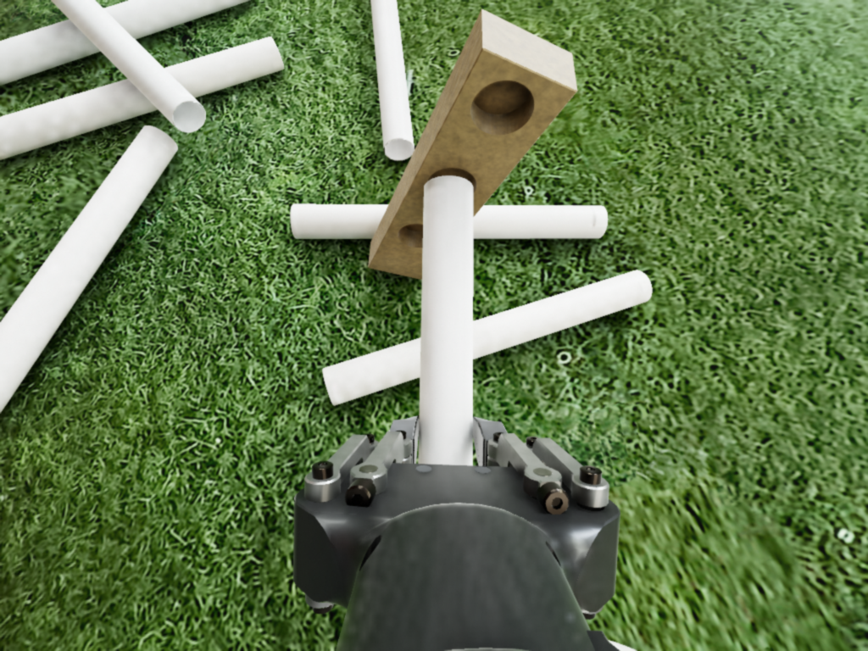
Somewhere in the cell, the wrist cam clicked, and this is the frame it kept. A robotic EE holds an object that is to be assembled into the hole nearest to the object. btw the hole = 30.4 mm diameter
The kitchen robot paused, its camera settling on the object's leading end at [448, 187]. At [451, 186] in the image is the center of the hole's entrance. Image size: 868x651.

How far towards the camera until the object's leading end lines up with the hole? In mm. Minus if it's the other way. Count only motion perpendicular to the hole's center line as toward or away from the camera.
-3.4
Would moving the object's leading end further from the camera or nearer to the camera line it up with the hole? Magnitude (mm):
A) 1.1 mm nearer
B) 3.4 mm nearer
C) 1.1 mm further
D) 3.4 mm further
D
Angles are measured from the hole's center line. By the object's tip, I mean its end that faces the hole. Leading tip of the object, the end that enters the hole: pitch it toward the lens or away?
Away
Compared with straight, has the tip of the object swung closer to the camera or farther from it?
closer
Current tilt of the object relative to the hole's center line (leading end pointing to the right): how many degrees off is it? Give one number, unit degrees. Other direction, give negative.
-1
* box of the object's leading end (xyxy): [423, 175, 473, 199]
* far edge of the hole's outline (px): [451, 202]
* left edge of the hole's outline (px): [426, 185]
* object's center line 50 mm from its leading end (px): [447, 268]
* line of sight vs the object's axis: 63 deg
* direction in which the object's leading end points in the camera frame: [0.02, -0.99, 0.14]
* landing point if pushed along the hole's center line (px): [448, 182]
